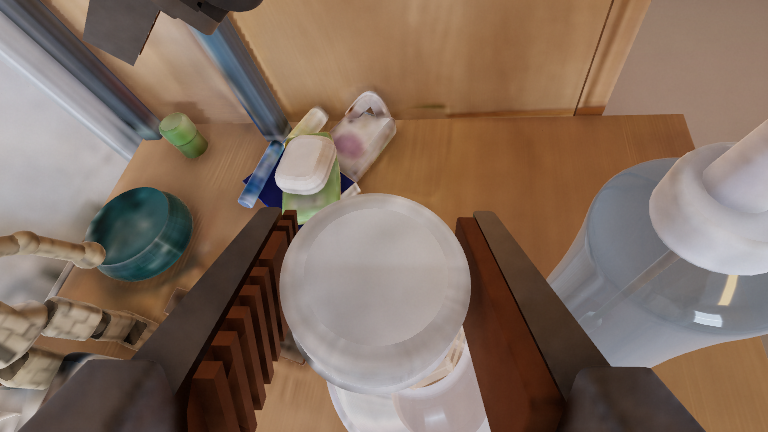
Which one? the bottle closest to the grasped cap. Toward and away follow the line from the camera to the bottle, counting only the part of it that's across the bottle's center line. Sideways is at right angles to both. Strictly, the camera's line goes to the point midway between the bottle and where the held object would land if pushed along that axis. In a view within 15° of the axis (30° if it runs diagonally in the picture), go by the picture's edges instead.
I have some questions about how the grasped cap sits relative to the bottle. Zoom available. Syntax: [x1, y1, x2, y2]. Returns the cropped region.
[260, 162, 530, 432]
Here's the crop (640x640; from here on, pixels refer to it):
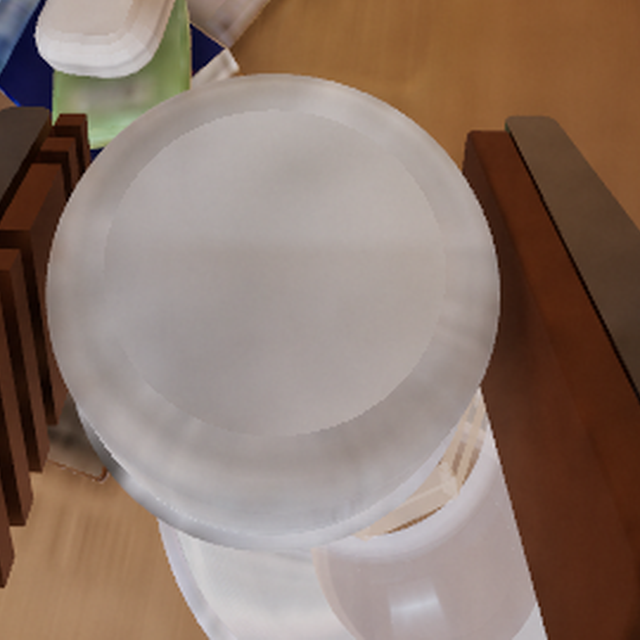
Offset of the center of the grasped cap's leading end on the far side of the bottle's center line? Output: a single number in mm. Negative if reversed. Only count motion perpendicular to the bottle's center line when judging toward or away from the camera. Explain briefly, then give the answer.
Bottom at [272, 334], bottle at [344, 372]
Gap along the axis ≈ 11.1 mm
Pushed straight on, it lands at [297, 371]
Its miss has a component of 26.3 px farther from the camera
Scale that way ≈ 11.27 px/mm
Offset = 26.3 / 11.27 = 2.3 mm
Answer: +2.3
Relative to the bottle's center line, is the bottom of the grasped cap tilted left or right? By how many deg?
left, 10 degrees
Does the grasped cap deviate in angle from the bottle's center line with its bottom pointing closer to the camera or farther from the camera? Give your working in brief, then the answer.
Bottom at [272, 334]
10 mm back along its center line: [273, 294]
If it were straight, that would be at [242, 291]
The difference has a component of 17.0 px closer to the camera
At about 13.82 px/mm, that's 17.0 / 13.82 = 1.2 mm
Its rear end leans asin(1.2 / 10) = 7° that way, so its bottom points farther from the camera
Answer: farther
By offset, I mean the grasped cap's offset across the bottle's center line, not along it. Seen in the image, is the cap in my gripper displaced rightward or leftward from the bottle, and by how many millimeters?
Leftward, 3.5 mm
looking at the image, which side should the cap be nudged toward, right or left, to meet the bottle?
right
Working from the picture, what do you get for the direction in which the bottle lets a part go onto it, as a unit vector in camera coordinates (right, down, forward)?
[0.18, 0.49, 0.85]
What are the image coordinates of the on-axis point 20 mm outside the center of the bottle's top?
[307, 297]
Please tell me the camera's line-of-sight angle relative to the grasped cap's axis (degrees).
15 degrees
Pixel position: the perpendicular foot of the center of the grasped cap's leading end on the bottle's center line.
[326, 335]
